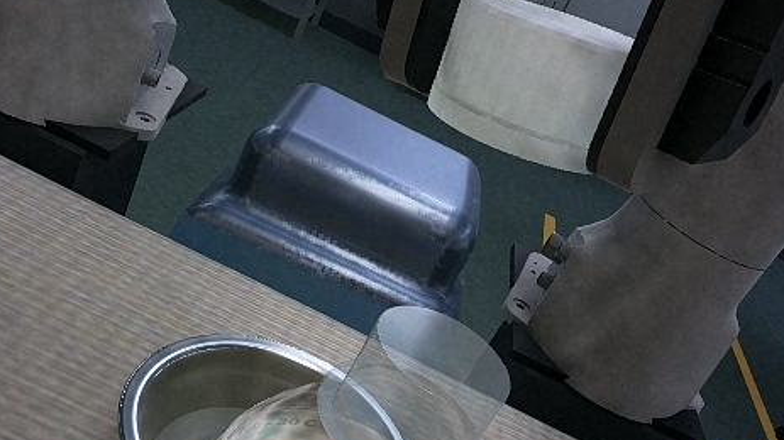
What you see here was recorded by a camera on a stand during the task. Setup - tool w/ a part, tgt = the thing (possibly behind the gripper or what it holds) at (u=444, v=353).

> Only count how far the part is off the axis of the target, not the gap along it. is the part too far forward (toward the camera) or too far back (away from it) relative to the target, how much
too far back, 3.6 mm

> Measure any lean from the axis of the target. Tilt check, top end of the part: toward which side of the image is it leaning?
Left

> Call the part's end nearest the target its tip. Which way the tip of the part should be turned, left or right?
It should be turned to the left.
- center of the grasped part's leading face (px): (525, 132)
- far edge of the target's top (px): (461, 322)
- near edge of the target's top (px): (425, 389)
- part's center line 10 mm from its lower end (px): (550, 67)
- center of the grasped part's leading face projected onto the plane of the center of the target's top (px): (415, 323)
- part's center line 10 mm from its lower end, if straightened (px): (560, 71)
